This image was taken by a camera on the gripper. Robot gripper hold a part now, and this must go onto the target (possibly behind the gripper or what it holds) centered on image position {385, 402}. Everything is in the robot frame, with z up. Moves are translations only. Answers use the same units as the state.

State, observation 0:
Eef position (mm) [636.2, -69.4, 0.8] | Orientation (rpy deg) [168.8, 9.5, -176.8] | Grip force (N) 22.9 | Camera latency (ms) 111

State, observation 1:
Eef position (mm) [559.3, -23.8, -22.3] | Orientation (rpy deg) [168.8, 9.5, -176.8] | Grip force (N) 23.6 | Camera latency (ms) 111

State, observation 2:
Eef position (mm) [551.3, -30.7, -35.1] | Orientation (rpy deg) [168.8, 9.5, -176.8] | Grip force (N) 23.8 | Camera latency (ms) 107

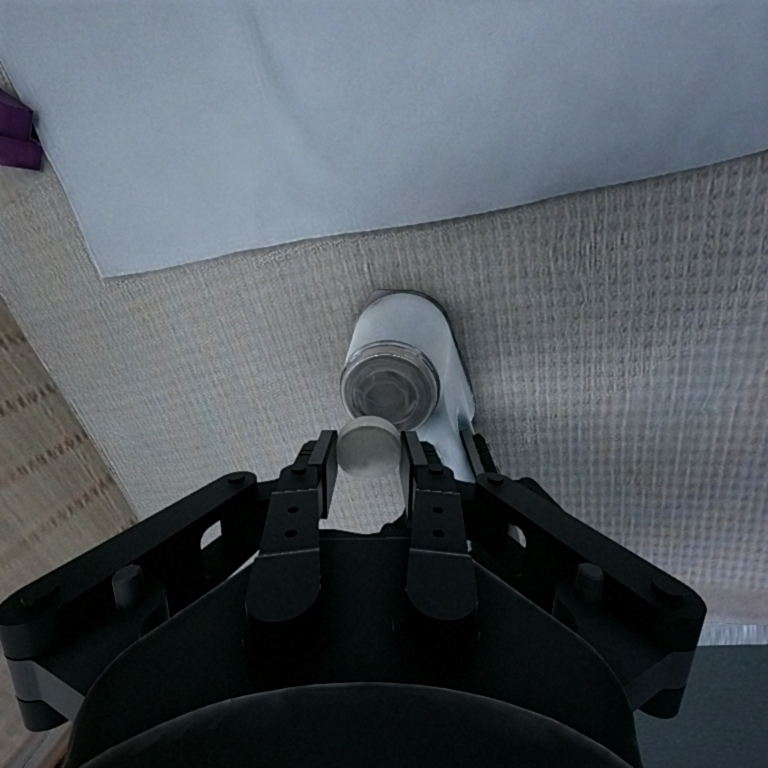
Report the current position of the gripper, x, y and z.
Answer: [551.3, -30.7, -35.1]
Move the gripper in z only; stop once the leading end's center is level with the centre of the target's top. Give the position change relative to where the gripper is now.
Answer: [0.0, 0.0, -22.5]
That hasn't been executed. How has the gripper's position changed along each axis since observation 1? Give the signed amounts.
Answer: [-8.0, -6.9, -12.8]
